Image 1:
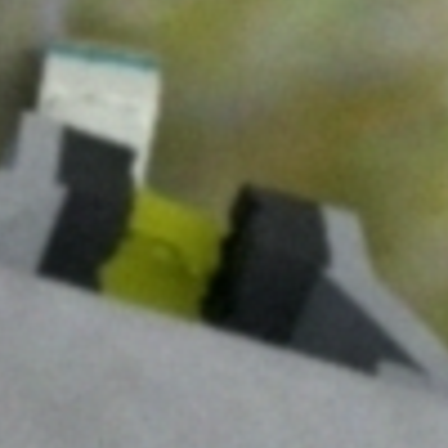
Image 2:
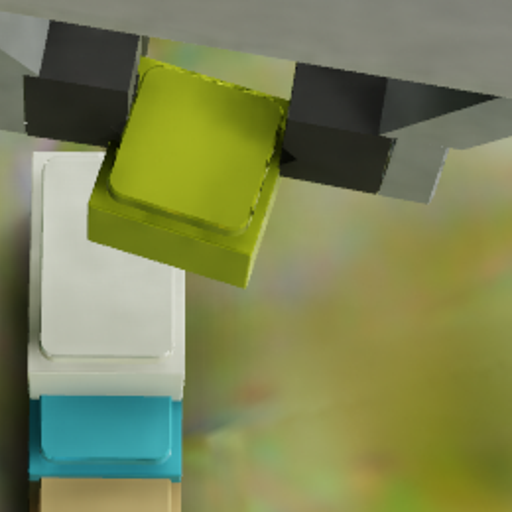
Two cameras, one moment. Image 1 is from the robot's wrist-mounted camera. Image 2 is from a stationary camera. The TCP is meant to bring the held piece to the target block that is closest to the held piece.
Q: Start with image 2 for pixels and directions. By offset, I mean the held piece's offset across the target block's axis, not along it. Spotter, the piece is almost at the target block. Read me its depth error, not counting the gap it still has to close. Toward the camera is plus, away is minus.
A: -1.2 mm
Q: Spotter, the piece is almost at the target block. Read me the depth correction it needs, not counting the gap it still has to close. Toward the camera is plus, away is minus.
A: +1.2 mm
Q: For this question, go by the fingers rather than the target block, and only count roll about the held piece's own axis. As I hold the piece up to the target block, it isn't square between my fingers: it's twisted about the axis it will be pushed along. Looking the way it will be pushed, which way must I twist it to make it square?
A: Counterclockwise
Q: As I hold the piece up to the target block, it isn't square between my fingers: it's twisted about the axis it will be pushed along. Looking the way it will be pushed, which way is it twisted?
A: Clockwise
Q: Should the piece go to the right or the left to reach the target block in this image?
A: The left
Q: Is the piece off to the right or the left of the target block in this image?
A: The right
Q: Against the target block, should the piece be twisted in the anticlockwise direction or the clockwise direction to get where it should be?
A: anticlockwise
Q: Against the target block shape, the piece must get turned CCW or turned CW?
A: CCW
